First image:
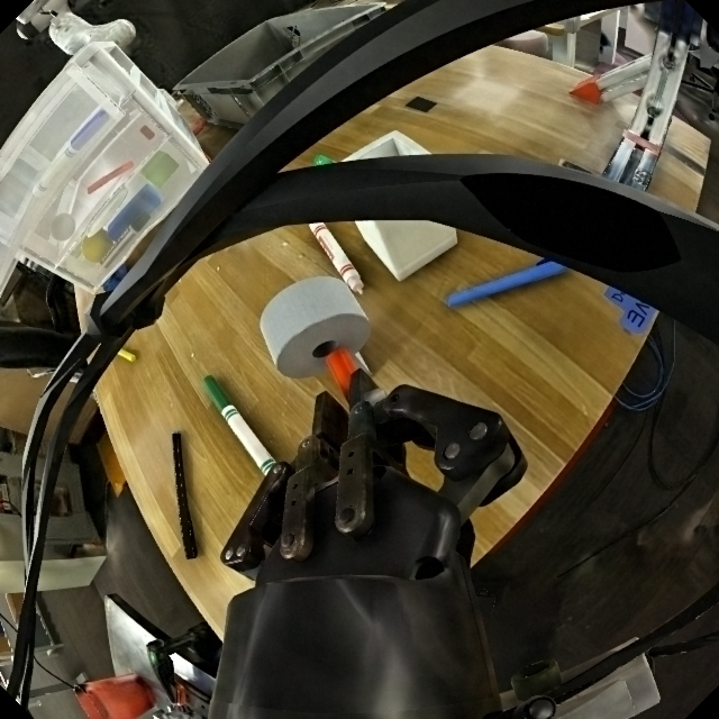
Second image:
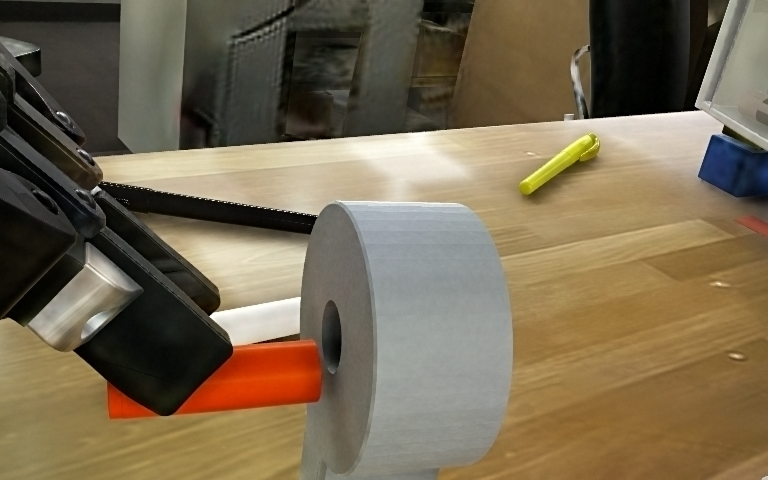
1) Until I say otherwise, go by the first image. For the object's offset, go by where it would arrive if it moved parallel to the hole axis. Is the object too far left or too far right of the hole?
right
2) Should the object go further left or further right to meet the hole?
left
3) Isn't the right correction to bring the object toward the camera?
Yes
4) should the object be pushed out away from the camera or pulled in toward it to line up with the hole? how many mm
pulled in toward the camera, 6.6 mm
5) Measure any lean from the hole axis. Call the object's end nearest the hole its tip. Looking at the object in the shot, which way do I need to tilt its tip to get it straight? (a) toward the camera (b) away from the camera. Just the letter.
b
